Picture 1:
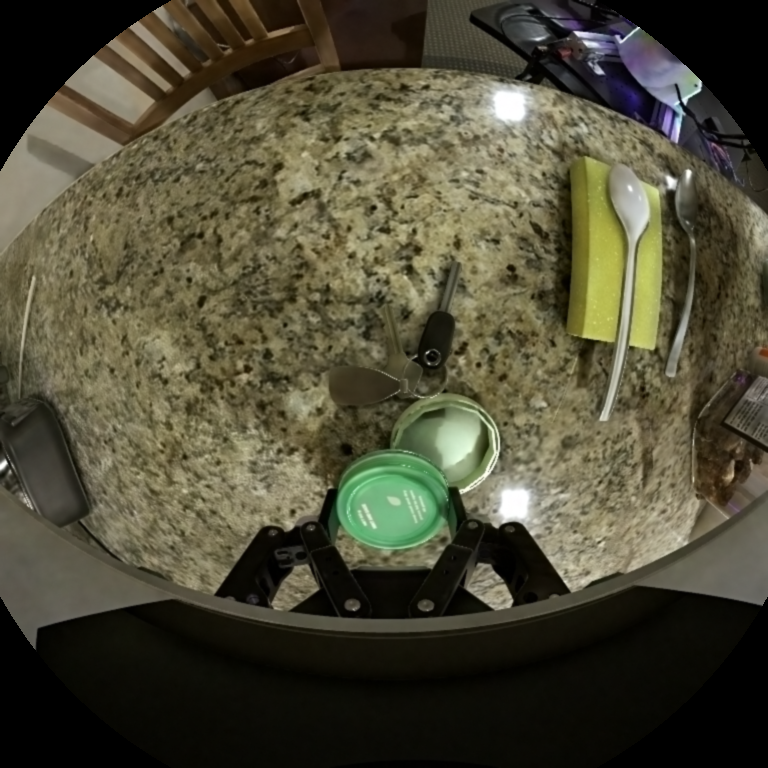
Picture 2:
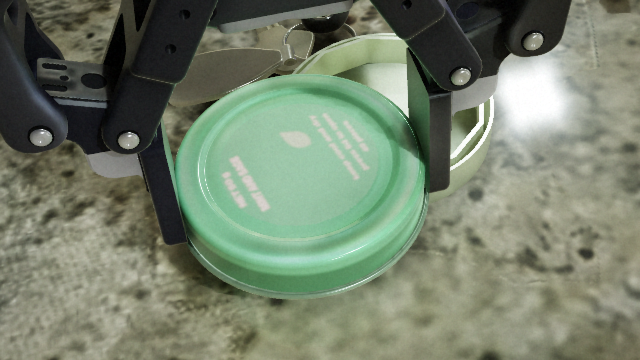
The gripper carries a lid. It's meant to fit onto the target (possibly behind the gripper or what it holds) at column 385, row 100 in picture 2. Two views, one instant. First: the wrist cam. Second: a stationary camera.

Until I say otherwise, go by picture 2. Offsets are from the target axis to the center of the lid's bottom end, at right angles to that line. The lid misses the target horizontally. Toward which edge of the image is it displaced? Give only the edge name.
left
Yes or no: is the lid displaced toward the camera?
Yes
